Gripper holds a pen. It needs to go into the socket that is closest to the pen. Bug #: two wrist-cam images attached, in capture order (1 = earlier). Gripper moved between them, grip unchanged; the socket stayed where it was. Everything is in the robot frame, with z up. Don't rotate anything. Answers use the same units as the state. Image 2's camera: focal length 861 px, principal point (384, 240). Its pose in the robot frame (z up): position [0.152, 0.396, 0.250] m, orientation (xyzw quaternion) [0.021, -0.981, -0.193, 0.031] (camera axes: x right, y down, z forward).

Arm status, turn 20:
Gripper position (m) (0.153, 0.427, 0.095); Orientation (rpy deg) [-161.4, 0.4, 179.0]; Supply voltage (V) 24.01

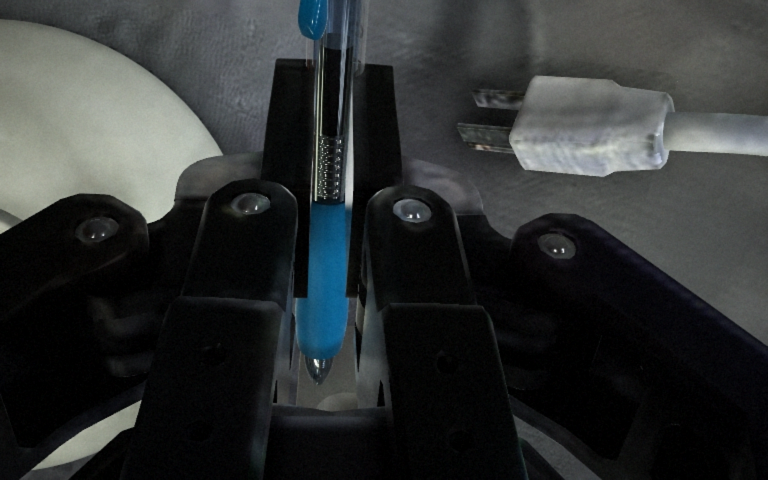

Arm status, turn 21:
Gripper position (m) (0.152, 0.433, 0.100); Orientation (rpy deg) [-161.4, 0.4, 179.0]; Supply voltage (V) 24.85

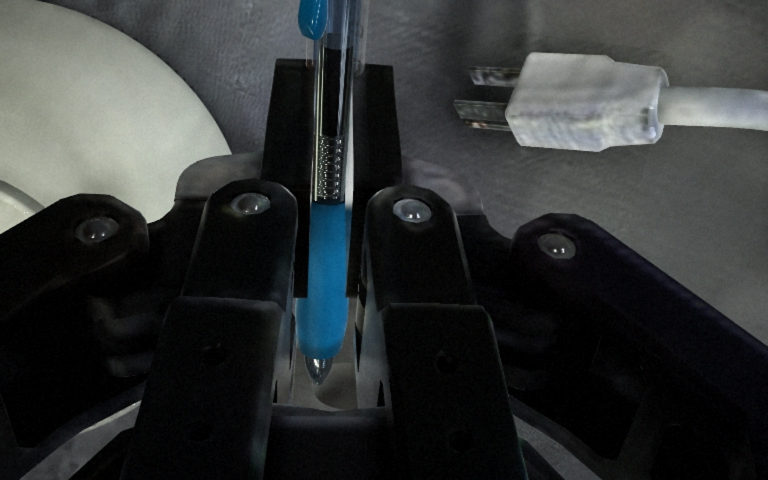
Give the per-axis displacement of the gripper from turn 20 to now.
(-0.001, 0.006, 0.005)

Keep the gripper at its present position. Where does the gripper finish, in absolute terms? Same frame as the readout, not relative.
(0.152, 0.433, 0.100)
